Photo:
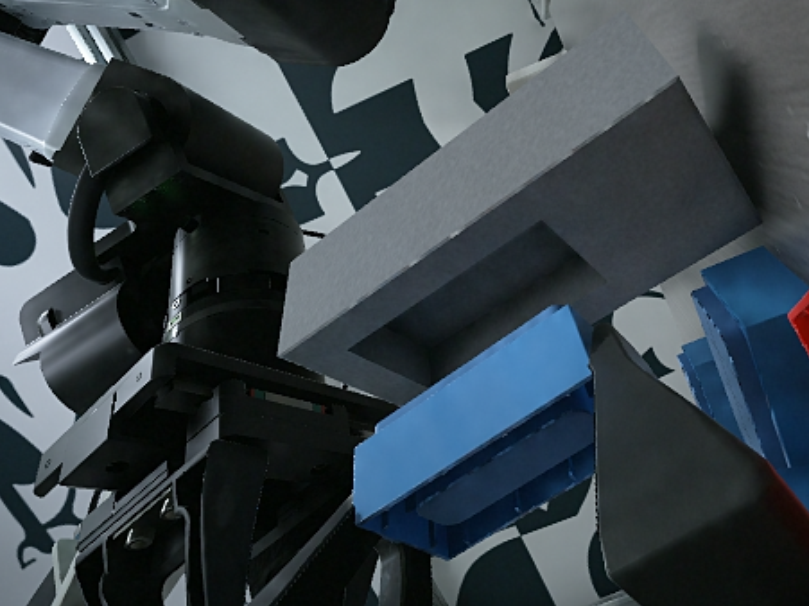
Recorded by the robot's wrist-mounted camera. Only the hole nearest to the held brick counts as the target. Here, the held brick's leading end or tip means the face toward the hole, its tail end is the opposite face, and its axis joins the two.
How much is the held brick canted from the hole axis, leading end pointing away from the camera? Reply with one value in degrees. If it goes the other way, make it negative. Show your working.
If it were straight, the held brick would be seen about 60° from end-on
It's seen about 53° from end-on
Its tail end leans 60 - 53 = 7° nearer to the camera, so its leading end points further from the camera
Answer: 7

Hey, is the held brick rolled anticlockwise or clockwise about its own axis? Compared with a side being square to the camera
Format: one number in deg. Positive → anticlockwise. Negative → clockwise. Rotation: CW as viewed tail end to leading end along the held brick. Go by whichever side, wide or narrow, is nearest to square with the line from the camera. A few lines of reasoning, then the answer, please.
Across its leading end, its midline runs from (406, 445) to (587, 326)
Square to the camera, that would run from (377, 416) to (604, 361)
So it's rolled about 31° anticlockwise
Answer: 31

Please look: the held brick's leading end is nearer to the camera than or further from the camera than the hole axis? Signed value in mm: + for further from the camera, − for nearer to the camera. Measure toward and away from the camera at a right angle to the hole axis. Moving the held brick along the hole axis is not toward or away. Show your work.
Leading end at (493, 388), hole at (479, 315)
Gap along the axis ≈ 20.3 mm
Pushed straight in, it lands at (482, 324)
Its miss has a component of 8.8 px further from the camera
Scale that way ≈ 2.2 px/mm
Offset = 8.8 / 2.2 = 4.0 mm
Answer: 4.0
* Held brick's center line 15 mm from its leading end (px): (504, 440)
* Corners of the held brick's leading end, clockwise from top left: (369, 426), (558, 298), (614, 350), (440, 462)
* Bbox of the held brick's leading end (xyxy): [369, 298, 614, 462]
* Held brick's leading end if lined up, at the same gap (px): (490, 380)
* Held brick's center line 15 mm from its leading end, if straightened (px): (503, 444)
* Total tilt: 7°
